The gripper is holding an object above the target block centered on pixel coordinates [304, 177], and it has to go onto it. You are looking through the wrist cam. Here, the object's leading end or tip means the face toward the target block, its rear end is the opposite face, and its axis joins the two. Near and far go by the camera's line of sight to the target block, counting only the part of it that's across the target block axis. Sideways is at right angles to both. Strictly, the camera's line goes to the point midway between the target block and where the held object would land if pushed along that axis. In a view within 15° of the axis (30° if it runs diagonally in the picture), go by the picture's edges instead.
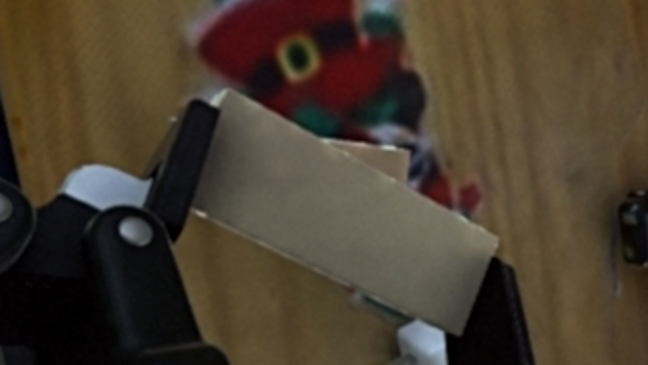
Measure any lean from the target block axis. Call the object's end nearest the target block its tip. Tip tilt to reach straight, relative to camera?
6° toward the camera.
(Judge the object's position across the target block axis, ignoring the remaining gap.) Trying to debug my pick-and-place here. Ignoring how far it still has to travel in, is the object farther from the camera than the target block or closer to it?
Closer
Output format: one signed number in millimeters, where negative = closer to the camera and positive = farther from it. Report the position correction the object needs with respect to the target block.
11.4
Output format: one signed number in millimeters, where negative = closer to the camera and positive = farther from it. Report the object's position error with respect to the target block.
-11.4
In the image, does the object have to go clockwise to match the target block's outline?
No.
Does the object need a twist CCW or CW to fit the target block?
It needs a 22° twist CCW.
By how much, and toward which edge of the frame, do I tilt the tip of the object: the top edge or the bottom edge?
7° toward the top edge
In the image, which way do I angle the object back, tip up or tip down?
Tip up
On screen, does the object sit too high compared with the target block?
No
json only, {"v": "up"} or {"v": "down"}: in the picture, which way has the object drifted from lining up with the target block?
{"v": "down"}
